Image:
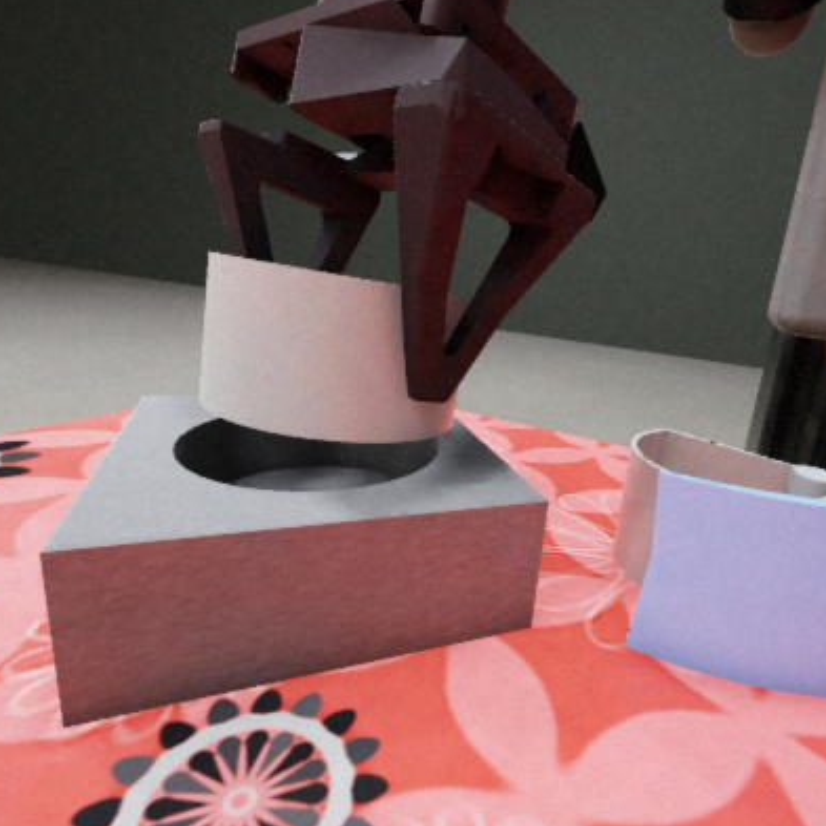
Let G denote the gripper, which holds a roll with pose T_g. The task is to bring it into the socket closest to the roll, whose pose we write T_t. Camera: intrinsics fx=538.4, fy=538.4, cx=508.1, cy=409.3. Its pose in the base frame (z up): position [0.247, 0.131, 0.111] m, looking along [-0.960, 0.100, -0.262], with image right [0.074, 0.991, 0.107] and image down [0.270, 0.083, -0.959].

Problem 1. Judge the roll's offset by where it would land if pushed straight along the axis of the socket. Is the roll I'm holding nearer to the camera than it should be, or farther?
It's farther than it should be.
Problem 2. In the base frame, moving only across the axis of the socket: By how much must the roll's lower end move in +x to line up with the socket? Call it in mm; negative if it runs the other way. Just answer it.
5.0
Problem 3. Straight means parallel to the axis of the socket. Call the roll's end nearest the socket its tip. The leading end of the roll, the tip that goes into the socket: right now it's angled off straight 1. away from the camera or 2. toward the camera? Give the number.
2
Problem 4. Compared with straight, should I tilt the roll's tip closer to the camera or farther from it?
Farther from the camera.
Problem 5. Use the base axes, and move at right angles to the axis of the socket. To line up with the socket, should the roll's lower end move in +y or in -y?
-y
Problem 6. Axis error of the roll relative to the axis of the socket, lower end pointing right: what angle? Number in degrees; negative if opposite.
-5
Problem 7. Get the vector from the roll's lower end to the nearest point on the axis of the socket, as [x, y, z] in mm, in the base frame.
[5.0, -4.9, 0.0]
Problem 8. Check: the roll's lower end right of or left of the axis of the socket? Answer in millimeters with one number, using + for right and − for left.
5.9
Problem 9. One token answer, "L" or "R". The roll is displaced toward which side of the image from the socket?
R
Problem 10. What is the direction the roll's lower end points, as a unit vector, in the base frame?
[0.07, -0.07, -1.00]
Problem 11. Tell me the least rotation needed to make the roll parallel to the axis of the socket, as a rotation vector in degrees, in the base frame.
[4, 4, 0]
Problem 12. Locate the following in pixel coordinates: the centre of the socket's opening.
(316, 440)
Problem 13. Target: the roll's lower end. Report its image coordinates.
(335, 407)
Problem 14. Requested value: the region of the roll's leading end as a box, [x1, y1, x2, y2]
[200, 381, 452, 442]
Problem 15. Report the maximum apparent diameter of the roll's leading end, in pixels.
253 px
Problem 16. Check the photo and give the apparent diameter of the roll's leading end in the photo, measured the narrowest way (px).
57 px
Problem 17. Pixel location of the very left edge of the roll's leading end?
(201, 394)
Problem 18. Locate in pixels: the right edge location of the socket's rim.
(437, 440)
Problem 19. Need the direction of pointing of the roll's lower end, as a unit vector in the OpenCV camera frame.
[-0.17, 0.97, 0.19]
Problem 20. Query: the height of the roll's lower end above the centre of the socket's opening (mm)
10.9 mm
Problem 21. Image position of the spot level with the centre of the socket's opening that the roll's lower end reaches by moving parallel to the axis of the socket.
(334, 436)
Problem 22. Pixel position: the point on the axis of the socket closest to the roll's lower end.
(316, 409)
